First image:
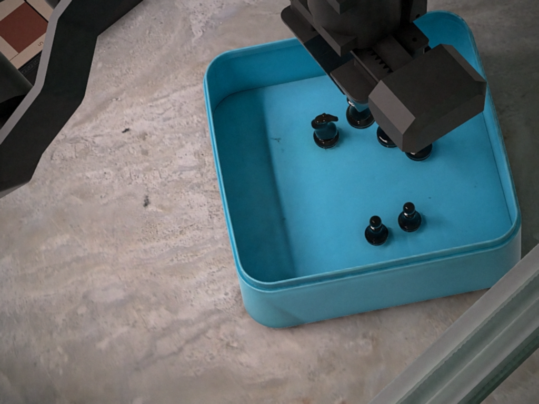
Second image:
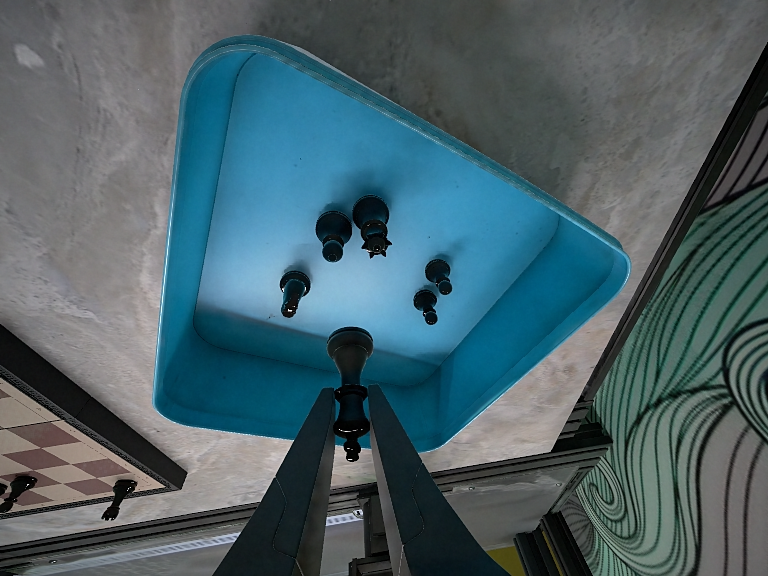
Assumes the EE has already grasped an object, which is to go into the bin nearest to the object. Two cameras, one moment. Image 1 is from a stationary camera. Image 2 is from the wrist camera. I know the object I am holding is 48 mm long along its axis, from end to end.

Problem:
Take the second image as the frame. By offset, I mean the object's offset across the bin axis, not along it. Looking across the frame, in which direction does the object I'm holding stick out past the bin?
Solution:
To the left.
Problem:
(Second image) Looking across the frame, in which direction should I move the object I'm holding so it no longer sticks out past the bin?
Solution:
To the right.
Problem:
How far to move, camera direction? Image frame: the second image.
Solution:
13.3 mm away from the camera.
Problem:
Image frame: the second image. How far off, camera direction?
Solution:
13.3 mm too close to the camera.
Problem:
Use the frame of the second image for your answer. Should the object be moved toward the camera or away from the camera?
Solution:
away from the camera
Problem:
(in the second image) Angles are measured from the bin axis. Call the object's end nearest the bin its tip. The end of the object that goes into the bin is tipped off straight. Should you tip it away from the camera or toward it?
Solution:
away
